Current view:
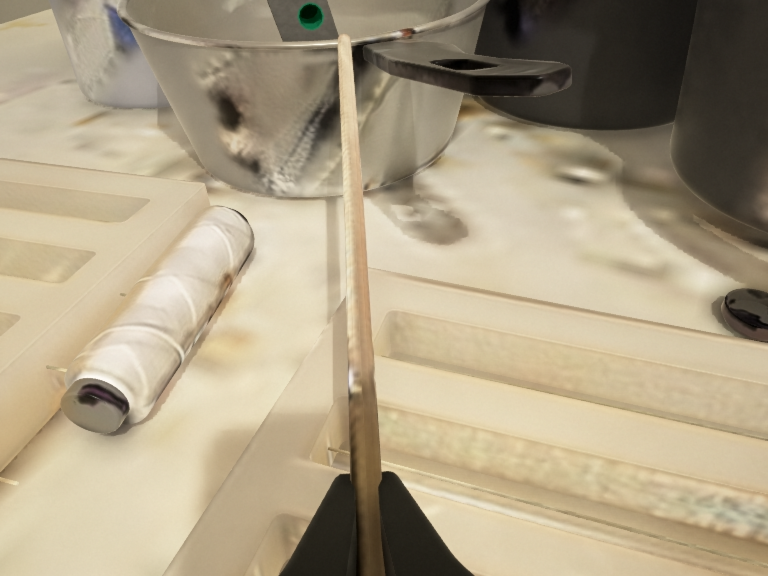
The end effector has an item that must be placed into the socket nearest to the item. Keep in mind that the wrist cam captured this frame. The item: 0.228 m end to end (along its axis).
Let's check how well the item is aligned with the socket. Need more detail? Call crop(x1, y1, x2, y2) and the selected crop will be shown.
crop(270, 0, 370, 100)
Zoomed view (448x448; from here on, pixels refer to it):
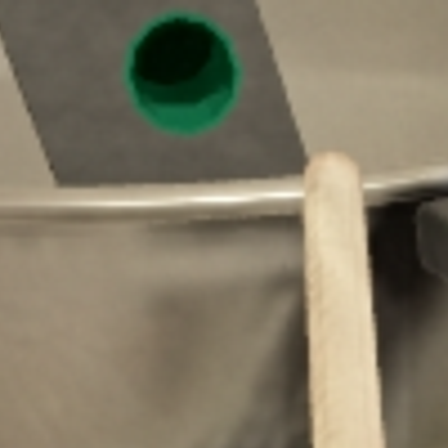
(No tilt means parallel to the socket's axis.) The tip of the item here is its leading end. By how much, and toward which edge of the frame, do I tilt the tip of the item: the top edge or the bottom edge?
4° toward the bottom edge
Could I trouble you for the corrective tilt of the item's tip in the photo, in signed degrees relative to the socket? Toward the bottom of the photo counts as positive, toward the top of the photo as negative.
+4°
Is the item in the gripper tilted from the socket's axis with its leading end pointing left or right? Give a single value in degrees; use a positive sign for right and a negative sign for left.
8
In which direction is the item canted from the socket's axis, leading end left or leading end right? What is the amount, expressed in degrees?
Right, 8°
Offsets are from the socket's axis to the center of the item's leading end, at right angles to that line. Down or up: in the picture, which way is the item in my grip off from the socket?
up
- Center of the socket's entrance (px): (183, 74)
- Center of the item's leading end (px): (332, 178)
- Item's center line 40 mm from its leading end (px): (341, 366)
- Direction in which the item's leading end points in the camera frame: [-0.06, -0.65, 0.75]
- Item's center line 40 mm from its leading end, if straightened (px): (409, 323)
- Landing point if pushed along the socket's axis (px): (248, 21)
